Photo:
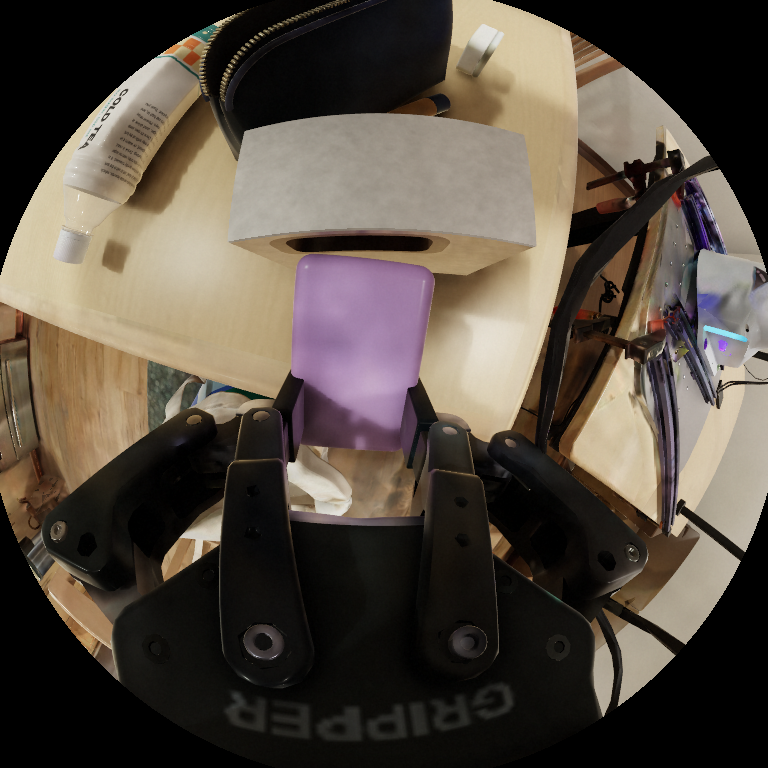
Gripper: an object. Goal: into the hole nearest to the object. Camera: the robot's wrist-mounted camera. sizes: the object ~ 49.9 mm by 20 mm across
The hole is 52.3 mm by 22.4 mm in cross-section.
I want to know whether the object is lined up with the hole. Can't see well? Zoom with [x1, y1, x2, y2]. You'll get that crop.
[210, 200, 570, 560]
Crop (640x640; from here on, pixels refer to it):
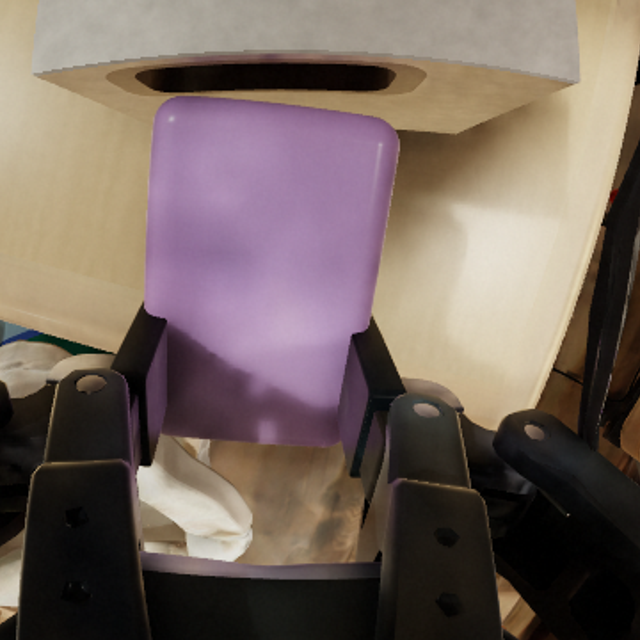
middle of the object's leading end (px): [280, 104]
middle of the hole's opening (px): [265, 77]
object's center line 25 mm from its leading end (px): [266, 221]
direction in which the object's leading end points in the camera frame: [0.13, -0.92, -0.38]
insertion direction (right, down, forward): [0.02, -0.97, -0.25]
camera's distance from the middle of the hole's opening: 10.5 cm
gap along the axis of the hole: 0.58 cm
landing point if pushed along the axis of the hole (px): [280, 78]

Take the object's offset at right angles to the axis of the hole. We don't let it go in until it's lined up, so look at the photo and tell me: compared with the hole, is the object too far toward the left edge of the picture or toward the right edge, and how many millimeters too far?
Toward the right edge, 3.2 mm

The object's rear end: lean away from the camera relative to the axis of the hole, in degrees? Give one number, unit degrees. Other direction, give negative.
8

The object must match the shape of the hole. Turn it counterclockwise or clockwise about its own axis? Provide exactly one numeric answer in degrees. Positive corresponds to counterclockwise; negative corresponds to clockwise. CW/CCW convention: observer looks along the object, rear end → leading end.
6

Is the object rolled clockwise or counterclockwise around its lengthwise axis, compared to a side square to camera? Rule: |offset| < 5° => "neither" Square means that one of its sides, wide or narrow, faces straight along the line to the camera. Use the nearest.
neither

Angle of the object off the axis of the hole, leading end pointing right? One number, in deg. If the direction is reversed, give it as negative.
6

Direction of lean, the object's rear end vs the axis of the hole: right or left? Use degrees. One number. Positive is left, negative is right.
6
